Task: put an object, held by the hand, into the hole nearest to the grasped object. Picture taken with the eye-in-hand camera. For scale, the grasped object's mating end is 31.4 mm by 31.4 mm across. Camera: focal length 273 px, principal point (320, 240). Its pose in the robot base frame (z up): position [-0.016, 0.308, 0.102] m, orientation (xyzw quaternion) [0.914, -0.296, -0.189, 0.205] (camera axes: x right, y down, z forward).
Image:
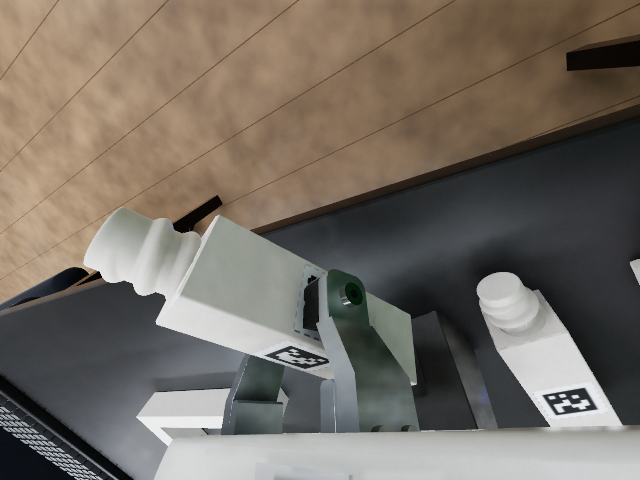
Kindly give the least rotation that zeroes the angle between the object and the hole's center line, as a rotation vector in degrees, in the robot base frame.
[6, 5, -11]
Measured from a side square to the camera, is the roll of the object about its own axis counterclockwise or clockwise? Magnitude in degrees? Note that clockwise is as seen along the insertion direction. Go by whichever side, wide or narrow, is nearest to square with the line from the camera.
26 deg counterclockwise
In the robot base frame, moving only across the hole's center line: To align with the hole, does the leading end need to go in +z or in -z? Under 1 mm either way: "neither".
-z
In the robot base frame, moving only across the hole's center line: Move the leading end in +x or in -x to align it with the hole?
-x
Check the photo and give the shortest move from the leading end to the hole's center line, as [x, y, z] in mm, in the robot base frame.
[-13.9, 0.8, -1.8]
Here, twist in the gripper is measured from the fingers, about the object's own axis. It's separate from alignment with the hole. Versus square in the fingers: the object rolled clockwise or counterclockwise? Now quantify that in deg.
1 deg clockwise
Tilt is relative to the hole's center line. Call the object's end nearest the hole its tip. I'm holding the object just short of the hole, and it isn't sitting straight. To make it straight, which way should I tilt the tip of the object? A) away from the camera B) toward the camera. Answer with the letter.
A
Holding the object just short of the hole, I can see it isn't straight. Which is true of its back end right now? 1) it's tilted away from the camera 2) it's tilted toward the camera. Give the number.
1
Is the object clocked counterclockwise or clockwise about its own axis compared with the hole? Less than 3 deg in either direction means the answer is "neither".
clockwise
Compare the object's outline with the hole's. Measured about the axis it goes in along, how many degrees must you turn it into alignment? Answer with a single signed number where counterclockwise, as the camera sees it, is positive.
+8 degrees
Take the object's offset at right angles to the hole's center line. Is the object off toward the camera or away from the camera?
toward the camera
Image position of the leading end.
(388, 353)
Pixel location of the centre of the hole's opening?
(392, 368)
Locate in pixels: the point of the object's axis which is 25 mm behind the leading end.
(349, 337)
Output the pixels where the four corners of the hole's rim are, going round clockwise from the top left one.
(364, 348), (411, 332), (428, 395), (373, 406)
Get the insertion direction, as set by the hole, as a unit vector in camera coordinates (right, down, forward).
[0.66, 0.49, 0.58]
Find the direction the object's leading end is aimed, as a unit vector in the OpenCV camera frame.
[0.79, 0.46, 0.40]
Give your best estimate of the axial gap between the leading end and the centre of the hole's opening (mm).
29.6
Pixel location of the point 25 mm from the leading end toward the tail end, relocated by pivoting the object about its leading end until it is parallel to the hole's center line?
(358, 338)
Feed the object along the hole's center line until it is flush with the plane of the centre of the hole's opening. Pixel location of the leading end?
(415, 366)
